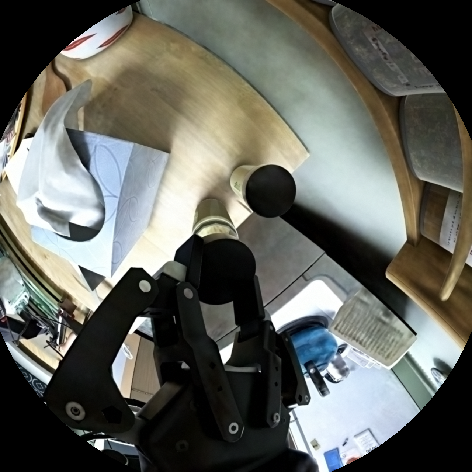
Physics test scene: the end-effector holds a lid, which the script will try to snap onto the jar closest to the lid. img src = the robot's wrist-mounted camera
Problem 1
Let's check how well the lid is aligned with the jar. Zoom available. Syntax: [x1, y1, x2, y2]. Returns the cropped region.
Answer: [170, 190, 300, 320]
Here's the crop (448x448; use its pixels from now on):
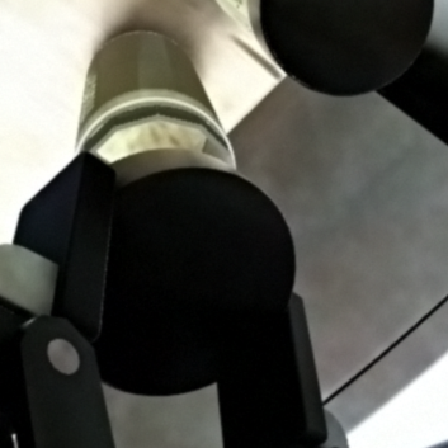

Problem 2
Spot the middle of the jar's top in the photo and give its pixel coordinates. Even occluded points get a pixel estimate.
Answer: (157,194)

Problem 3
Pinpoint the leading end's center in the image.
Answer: (162,264)

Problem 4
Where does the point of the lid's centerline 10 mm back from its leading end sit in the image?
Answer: (178,285)

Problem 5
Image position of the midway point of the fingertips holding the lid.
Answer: (171,248)

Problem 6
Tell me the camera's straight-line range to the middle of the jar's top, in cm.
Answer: 16.1 cm

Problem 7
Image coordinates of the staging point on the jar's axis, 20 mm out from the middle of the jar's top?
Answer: (164,231)

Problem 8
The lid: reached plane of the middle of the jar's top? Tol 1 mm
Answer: no

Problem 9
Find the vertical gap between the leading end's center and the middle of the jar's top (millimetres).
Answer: 37.9

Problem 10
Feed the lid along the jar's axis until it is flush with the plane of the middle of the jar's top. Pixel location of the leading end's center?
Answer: (150,187)

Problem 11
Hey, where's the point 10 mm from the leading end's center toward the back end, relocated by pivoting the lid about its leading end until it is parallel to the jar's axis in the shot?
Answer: (166,291)

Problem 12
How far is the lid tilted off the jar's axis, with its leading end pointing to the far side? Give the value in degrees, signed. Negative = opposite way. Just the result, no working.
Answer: 5.1

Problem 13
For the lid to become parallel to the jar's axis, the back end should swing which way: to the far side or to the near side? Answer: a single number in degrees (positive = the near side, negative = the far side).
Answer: -5.1

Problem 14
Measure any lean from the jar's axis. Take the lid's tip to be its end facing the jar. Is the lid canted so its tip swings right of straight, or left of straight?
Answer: Left

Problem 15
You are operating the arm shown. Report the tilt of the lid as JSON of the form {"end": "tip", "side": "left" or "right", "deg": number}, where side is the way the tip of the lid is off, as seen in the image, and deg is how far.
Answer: {"end": "tip", "side": "left", "deg": 14.3}

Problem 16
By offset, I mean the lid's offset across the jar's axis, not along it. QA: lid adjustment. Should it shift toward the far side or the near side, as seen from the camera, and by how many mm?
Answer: Far side, 2.4 mm

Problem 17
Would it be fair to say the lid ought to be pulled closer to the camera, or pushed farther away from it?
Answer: pushed

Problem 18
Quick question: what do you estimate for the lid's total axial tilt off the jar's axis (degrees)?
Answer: 15.2
